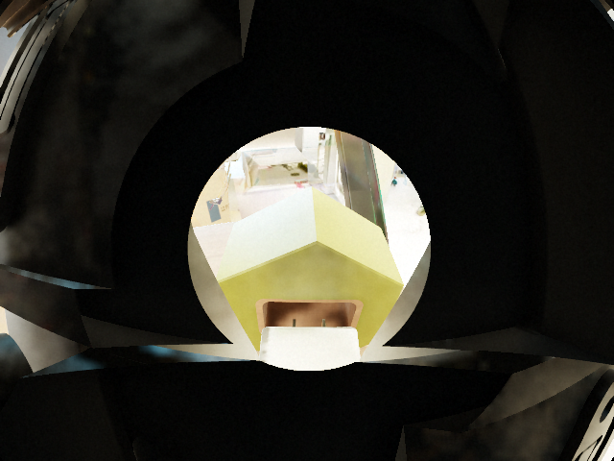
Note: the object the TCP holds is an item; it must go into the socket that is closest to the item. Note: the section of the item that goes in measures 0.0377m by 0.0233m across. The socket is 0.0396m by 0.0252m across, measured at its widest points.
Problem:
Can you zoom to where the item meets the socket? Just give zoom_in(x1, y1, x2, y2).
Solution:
zoom_in(220, 260, 380, 420)
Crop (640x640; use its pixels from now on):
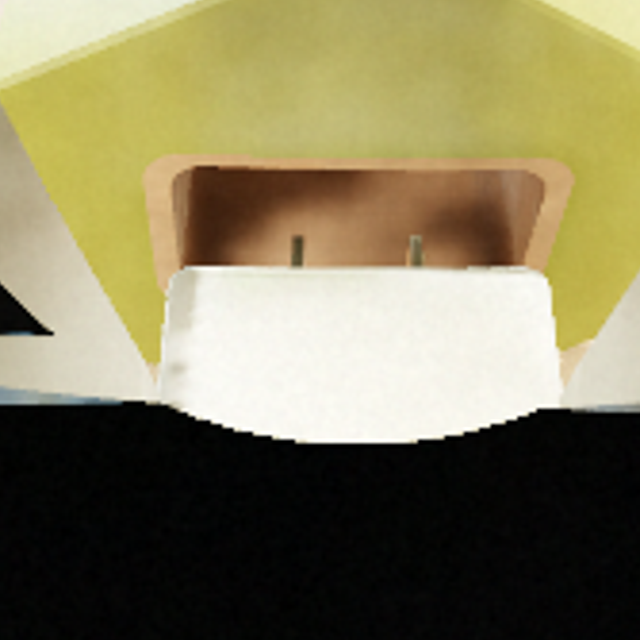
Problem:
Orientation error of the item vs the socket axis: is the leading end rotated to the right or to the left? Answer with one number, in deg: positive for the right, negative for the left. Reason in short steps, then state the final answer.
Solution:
Leading end at [356, 249]
20 mm back along its center line: [358, 416]
If it were straight, that would be at [363, 411]
The difference has a component of 4.8 px to the left
At about 10.15 px/mm, that's 4.8 / 10.15 = 0.5 mm
Its rear end leans asin(0.5 / 20) = 1° that way, so its leading end points to the right
Answer: 1
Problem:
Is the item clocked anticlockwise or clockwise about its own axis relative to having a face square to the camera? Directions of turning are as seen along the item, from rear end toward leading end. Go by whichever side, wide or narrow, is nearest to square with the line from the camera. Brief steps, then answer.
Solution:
Across its leading end, its midline runs from [292, 248] to [420, 248]
Square to the camera, that would run from [293, 249] to [420, 247]
So it's rolled about 2° clockwise
Answer: Clockwise
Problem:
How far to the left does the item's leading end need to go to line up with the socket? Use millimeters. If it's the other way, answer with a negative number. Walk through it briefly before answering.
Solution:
Leading end at [356, 249], socket at [355, 240]
Gap along the axis ≈ 0.9 mm
Pushed straight in, it lands at [356, 242]
Its miss has a component of 1.5 px to the right
Scale that way ≈ 9.08 px/mm
Offset = 1.5 / 9.08 = 0.2 mm
Answer: 0.2
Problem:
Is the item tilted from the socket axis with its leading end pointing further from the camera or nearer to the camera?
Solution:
Nearer
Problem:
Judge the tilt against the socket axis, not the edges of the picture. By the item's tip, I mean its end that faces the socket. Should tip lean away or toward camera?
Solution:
away
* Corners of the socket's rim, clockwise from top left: [167, 164], [553, 168], [512, 298], [182, 296]
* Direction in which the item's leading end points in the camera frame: [-0.01, -0.63, 0.78]
